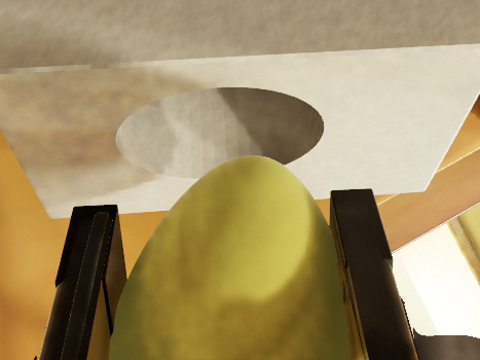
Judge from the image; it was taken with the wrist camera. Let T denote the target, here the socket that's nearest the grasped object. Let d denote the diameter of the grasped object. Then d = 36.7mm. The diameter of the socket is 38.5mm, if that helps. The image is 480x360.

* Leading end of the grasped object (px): (258, 160)
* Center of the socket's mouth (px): (221, 138)
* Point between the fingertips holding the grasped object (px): (228, 252)
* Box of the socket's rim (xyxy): [116, 87, 324, 178]
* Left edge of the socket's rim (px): (117, 146)
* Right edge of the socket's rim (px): (324, 129)
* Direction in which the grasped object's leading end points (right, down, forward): [0.09, -0.82, 0.56]
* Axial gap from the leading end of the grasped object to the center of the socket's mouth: 8.8 mm
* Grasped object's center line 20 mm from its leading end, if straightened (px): (268, 275)
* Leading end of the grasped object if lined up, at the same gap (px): (224, 182)
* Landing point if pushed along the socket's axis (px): (254, 115)

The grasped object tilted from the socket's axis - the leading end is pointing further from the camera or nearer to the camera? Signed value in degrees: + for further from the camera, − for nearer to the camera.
3

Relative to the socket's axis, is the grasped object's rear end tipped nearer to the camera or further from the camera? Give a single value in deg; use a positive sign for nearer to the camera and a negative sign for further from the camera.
3

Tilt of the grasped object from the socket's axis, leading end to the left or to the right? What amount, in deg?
11 deg right

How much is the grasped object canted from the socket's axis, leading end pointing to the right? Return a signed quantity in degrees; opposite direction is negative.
11

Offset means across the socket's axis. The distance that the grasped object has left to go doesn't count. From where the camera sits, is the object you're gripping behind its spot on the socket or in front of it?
In front

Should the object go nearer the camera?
No
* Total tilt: 12 deg
